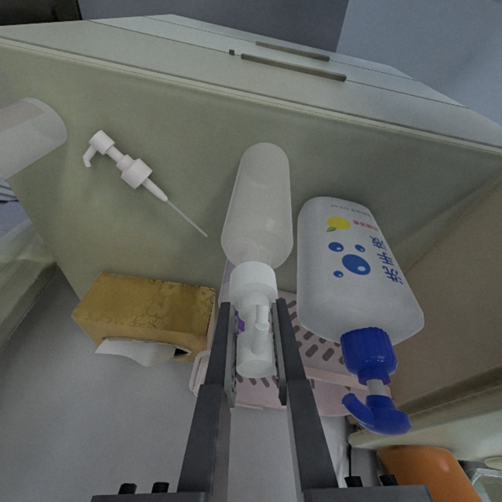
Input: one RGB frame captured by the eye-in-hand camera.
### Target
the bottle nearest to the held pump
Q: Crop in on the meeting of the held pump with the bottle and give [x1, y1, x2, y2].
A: [170, 190, 400, 420]
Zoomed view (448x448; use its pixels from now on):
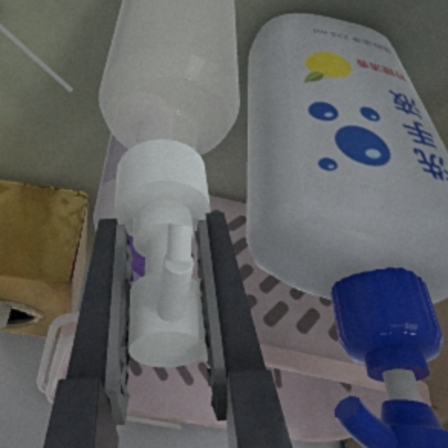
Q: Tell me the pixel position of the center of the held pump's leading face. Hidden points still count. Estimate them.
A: (160, 171)
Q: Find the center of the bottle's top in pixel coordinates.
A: (165, 134)
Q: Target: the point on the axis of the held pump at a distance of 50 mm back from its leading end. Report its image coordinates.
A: (169, 343)
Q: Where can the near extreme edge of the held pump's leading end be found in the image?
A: (163, 137)
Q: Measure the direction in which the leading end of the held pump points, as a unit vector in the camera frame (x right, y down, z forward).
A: [-0.03, -0.60, 0.80]
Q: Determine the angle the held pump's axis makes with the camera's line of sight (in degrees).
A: 43°
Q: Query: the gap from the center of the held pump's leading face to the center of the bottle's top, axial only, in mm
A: 14.1 mm
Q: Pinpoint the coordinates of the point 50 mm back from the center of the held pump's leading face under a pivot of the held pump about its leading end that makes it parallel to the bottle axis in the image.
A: (141, 358)
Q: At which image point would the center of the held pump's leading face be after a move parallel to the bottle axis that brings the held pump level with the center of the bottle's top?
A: (164, 134)
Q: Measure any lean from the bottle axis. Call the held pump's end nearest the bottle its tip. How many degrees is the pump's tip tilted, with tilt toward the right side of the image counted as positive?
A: -6°
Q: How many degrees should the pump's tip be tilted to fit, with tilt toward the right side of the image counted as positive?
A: 6°
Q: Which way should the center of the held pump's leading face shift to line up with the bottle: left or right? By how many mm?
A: right, 0.3 mm
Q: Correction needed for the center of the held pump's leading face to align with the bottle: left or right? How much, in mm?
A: right, 0.3 mm
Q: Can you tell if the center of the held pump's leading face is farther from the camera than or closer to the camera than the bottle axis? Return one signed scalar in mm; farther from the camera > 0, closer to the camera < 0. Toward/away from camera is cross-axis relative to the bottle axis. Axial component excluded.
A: 0.4
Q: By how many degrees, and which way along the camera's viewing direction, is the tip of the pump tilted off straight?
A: 9° away from the camera
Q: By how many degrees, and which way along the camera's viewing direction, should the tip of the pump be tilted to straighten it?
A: 9° toward the camera
